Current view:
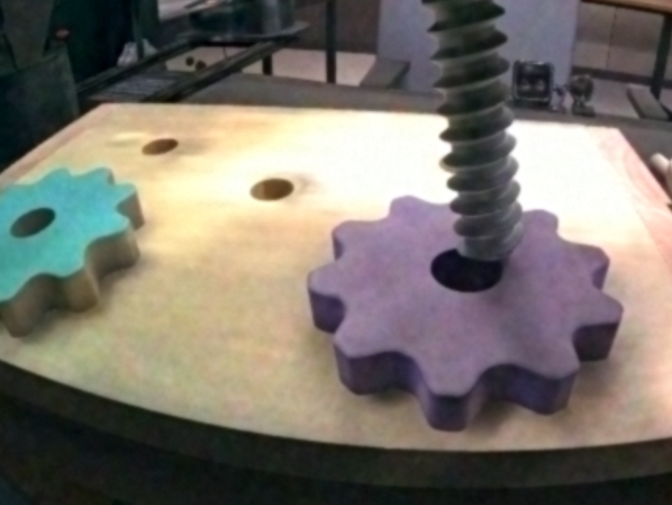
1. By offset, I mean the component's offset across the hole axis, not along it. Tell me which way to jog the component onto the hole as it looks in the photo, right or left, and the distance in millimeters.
Left, 3.3 millimeters

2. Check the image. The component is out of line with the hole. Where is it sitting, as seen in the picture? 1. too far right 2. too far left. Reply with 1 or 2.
1

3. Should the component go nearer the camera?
Yes

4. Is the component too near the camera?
No

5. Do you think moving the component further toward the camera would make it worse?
No

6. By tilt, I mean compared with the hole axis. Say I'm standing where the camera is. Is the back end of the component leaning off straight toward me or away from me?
Away

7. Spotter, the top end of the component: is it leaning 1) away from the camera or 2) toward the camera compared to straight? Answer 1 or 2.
1

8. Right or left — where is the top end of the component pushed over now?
It is pushed over to the left.
